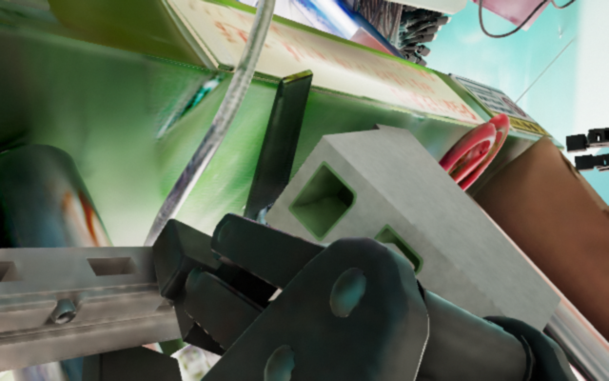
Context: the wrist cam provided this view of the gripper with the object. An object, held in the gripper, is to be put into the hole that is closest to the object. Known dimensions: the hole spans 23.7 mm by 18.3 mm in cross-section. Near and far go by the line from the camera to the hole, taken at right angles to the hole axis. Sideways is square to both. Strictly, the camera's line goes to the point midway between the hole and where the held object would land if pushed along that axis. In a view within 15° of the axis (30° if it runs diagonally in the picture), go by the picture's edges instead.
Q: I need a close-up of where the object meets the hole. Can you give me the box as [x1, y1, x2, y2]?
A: [310, 190, 480, 360]
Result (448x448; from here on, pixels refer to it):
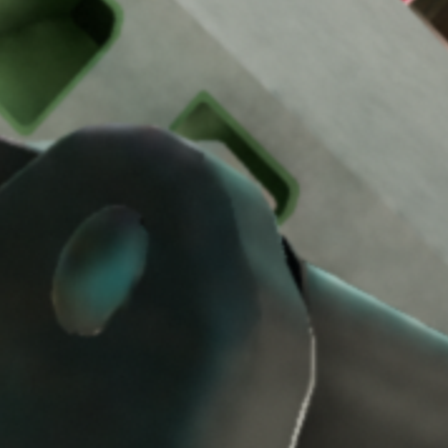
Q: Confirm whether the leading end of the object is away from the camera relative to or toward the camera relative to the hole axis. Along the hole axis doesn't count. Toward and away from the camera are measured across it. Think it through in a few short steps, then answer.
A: Leading end at x=208, y=217, hole at x=197, y=204
Gap along the axis ≈ 8.6 mm
Pushed straight in, it lands at x=233, y=202
Its miss has a component of 32.0 px toward the camera
Scale that way ≈ 6.48 px/mm
Offset = 32.0 / 6.48 = 4.9 mm
Answer: Toward
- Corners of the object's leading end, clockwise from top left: x=222, y=136, x=283, y=203, x=193, y=297, x=136, y=230
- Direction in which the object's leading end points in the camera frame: [0.56, 0.06, 0.83]
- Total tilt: 11 deg
